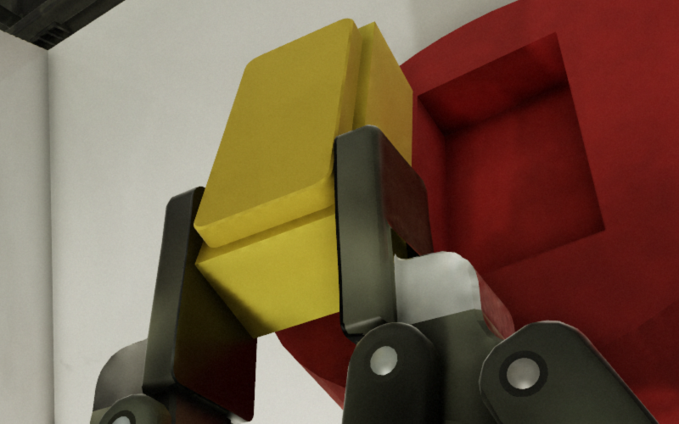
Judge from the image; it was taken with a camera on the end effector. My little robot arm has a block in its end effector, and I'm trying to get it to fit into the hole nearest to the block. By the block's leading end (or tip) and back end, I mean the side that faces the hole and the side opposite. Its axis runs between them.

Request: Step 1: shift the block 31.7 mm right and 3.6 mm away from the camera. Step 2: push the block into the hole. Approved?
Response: Not yet. Swing the block's back end 5 degrees left, pivoting on its leading end. Then make that move, and slide it straight in.
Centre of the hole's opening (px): (493, 150)
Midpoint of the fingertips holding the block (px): (298, 188)
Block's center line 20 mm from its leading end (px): (290, 125)
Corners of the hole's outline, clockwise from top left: (417, 95), (556, 31), (605, 230), (416, 298)
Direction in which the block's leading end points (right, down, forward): [0.47, 0.75, 0.47]
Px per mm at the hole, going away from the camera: 2.8
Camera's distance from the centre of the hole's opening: 18.7 cm
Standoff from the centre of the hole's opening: 13.6 mm
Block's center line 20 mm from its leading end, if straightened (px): (283, 130)
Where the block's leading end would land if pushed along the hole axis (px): (373, 245)
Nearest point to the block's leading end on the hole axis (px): (463, 103)
